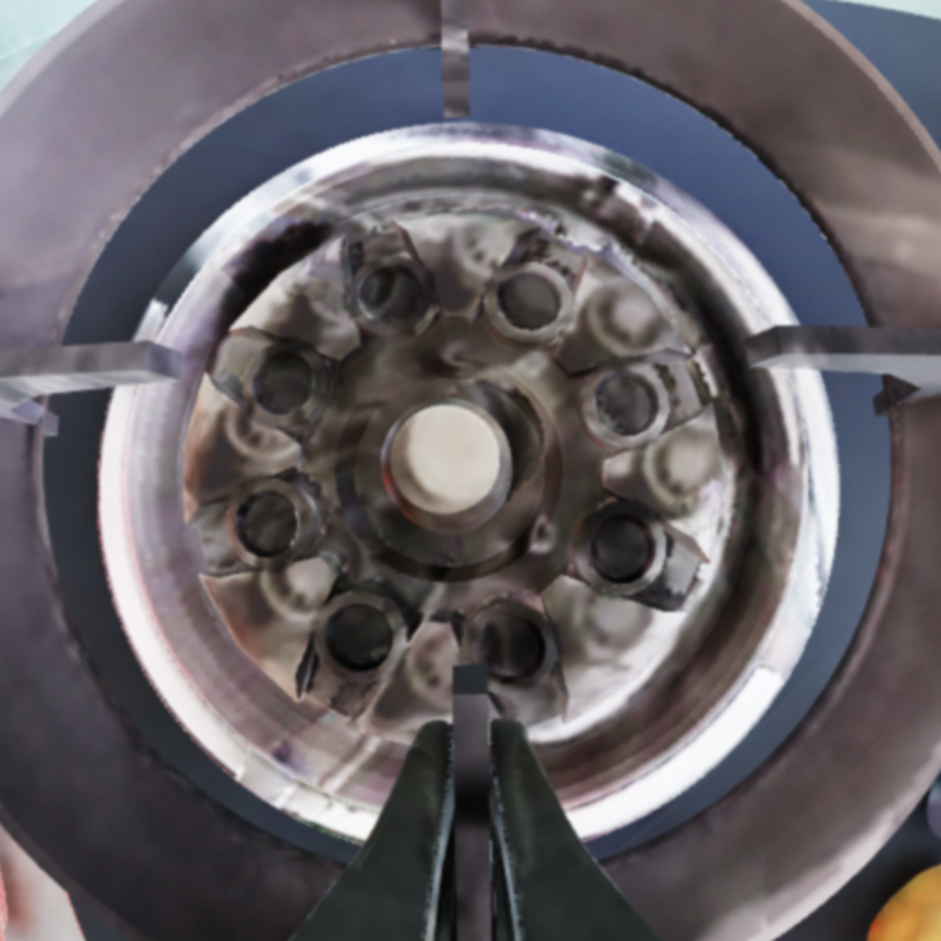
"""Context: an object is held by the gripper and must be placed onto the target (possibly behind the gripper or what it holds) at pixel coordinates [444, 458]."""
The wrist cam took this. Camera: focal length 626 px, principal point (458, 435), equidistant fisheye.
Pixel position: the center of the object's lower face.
(465, 415)
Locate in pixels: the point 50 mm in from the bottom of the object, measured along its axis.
(462, 335)
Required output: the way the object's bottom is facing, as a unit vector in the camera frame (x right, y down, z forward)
[0.02, 0.19, 0.98]
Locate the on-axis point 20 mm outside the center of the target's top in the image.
(438, 444)
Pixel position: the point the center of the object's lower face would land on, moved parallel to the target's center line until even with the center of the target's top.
(466, 428)
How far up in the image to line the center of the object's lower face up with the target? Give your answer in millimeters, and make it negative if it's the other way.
-7
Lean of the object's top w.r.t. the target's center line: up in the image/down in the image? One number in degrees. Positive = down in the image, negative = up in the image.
0
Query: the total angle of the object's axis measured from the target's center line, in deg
1 deg
